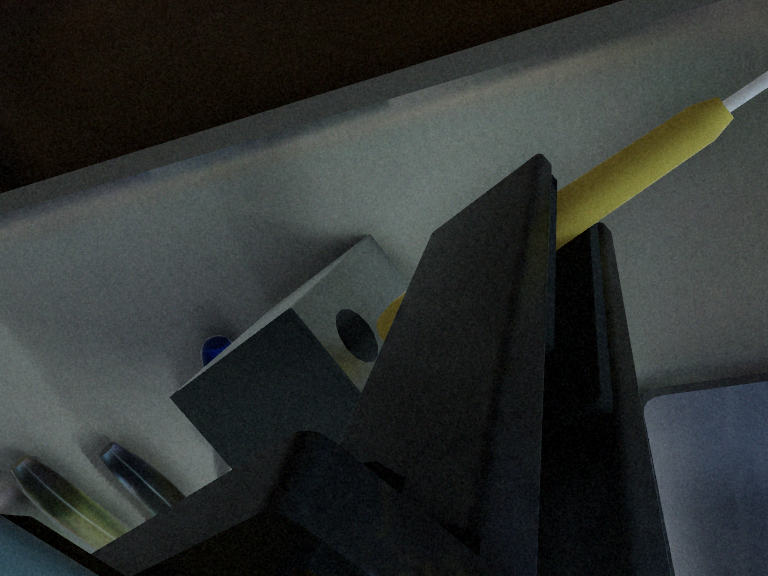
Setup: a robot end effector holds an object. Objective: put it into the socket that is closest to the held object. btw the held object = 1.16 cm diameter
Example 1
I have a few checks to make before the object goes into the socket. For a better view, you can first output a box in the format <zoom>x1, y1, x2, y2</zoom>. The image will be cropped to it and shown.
<zoom>300, 280, 410, 390</zoom>
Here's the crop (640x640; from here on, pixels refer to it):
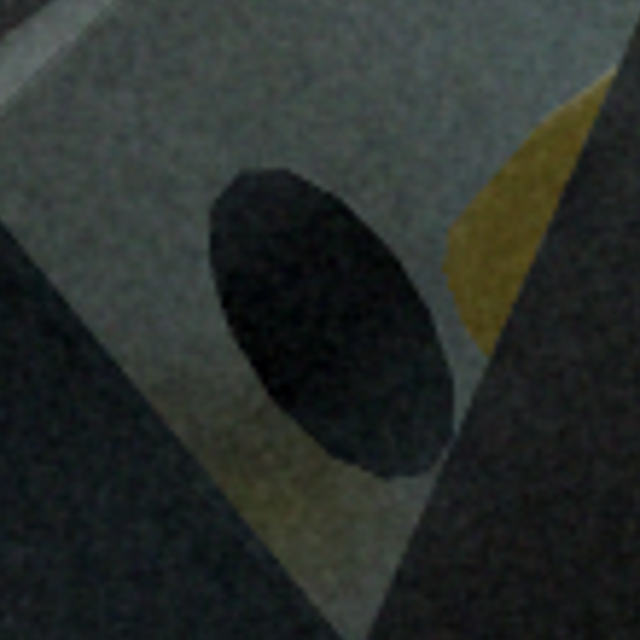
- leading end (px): (494, 322)
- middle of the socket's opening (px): (334, 321)
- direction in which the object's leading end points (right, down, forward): [-0.67, 0.49, 0.55]
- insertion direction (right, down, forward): [-0.73, 0.51, 0.45]
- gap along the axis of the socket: 0.42 cm
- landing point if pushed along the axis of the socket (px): (422, 368)

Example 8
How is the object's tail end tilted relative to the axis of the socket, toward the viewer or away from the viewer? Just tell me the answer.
toward

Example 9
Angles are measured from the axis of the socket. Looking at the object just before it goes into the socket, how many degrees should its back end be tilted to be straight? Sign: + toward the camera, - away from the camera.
-7°

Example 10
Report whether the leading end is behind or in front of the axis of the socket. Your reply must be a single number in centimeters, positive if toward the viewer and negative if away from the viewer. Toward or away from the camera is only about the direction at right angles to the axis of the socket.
-0.39

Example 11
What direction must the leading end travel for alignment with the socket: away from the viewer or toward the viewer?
toward

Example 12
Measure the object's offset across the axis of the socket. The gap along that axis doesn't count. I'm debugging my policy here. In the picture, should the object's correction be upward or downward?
Upward

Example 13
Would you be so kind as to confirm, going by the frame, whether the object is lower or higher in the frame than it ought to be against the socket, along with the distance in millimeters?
Lower, 3.6 mm
